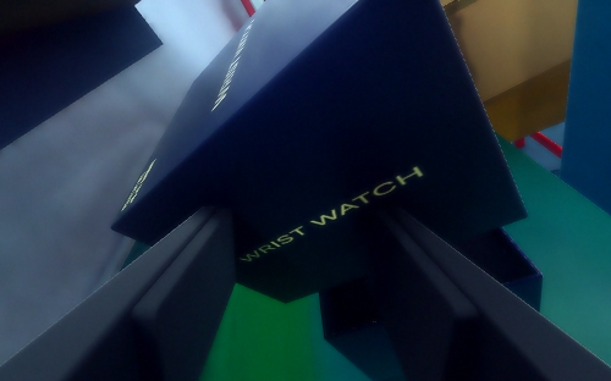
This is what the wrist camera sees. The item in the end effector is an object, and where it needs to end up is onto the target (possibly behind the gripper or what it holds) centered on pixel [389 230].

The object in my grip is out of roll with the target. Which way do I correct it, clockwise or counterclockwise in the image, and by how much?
Counterclockwise, by 7°.

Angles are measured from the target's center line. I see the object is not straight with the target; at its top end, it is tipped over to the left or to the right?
It is tipped to the left.

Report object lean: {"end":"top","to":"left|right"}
{"end":"top","to":"left"}

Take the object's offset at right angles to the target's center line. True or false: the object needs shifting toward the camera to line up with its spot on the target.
True

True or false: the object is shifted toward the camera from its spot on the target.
False

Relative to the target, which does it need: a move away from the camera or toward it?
toward

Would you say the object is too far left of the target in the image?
Yes

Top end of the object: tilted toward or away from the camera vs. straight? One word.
toward
